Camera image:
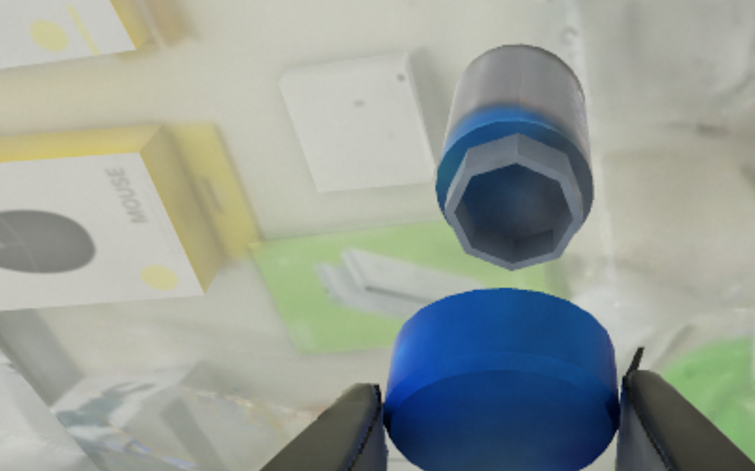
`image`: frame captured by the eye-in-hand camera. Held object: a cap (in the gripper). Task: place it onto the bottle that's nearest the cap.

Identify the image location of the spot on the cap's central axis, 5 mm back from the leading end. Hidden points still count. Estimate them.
[503, 397]
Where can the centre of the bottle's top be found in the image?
[513, 216]
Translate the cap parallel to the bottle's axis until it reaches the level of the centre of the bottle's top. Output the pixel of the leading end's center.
[512, 214]
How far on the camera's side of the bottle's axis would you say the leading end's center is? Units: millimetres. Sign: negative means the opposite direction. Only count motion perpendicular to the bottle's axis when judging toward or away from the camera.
0
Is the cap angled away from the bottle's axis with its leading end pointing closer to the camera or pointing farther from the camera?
Closer
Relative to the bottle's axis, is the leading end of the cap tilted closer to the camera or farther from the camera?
Closer
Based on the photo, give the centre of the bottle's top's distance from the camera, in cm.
11.4 cm
